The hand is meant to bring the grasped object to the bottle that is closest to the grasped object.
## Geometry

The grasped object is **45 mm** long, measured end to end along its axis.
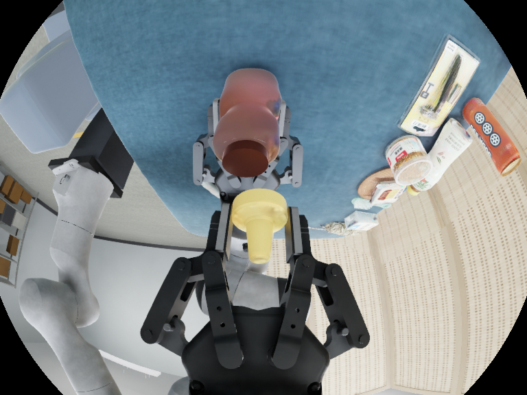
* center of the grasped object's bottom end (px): (259, 206)
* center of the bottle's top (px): (245, 164)
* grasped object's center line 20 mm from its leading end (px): (259, 228)
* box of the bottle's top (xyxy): [222, 148, 268, 177]
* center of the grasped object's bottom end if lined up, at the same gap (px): (243, 196)
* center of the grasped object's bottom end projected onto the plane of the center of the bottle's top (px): (259, 175)
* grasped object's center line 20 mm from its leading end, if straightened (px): (259, 230)
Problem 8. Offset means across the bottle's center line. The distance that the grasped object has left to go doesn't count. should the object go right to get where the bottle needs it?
no
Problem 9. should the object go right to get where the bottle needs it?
no
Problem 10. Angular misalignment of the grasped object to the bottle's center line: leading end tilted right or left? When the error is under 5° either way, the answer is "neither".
neither
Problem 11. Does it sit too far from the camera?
Yes.
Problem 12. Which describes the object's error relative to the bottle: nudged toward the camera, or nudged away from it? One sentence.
It's nudged away from the camera.
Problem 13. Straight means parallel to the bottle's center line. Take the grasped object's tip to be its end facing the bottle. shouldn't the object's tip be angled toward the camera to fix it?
yes
